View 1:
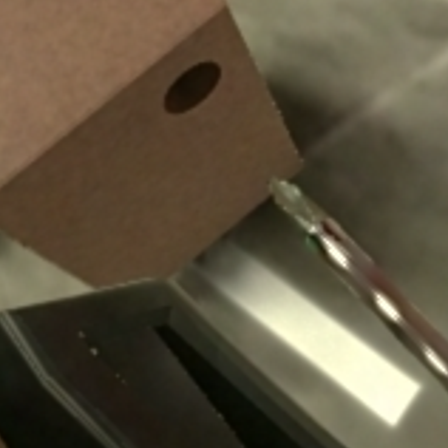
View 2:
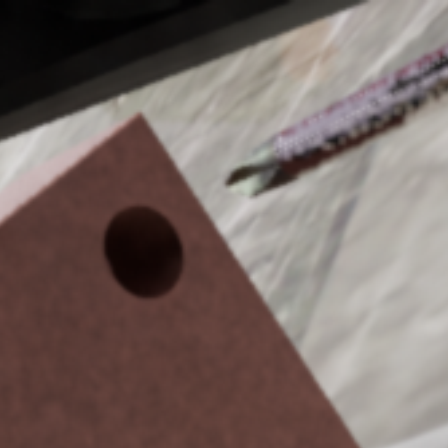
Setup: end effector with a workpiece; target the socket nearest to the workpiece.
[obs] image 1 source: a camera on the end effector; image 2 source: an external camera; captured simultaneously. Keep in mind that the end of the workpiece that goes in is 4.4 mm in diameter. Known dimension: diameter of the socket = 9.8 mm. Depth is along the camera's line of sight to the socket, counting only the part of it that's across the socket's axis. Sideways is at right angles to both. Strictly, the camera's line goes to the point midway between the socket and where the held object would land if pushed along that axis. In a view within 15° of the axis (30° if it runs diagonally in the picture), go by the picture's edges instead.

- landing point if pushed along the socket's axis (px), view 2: (124, 229)
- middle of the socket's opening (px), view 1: (192, 88)
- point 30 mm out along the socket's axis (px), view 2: (324, 182)
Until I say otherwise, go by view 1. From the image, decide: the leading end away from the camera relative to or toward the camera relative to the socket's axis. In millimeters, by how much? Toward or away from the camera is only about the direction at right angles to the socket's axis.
toward, 3.1 mm
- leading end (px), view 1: (270, 180)
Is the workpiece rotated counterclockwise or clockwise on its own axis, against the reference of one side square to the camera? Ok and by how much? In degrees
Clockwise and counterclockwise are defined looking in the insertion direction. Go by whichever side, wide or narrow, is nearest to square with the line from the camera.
Hard to tell from this view: probably between 15° clockwise and 25° counterclockwise. A closer look or another angle would help.
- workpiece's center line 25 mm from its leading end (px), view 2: (410, 93)
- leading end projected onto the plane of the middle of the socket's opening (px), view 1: (184, 80)
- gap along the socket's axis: 19.0 mm
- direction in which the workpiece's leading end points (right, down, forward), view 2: [-0.60, 0.10, 0.79]
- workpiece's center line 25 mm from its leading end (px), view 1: (399, 315)
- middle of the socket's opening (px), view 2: (144, 252)
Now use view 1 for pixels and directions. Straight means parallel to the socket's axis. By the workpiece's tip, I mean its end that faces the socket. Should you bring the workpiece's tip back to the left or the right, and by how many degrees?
The right, 2°
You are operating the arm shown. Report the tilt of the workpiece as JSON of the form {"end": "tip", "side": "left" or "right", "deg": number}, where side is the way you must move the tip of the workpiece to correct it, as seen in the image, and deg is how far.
{"end": "tip", "side": "right", "deg": 2}
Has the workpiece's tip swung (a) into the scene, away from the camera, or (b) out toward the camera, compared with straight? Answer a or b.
a
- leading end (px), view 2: (230, 185)
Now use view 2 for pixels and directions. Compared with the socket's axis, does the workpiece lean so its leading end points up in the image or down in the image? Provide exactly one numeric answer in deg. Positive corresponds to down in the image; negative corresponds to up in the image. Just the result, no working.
3
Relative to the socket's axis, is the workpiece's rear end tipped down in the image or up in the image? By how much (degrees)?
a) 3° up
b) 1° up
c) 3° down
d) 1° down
a
